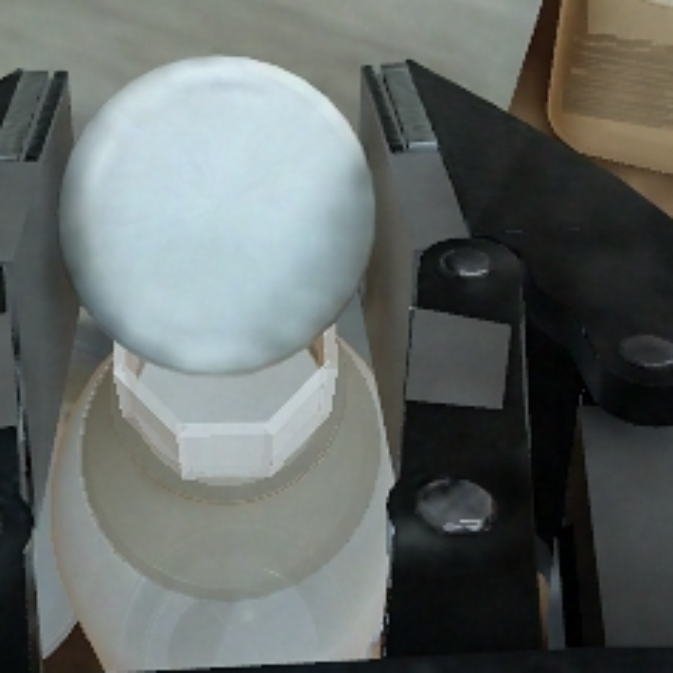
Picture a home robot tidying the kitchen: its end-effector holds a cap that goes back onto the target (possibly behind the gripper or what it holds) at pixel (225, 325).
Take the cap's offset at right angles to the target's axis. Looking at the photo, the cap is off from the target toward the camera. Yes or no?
No
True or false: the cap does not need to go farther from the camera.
True
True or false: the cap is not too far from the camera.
False
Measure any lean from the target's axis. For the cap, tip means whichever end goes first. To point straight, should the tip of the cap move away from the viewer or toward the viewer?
toward
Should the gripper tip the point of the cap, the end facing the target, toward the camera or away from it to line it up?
Toward the camera
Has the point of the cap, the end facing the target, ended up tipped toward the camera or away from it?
Away from it
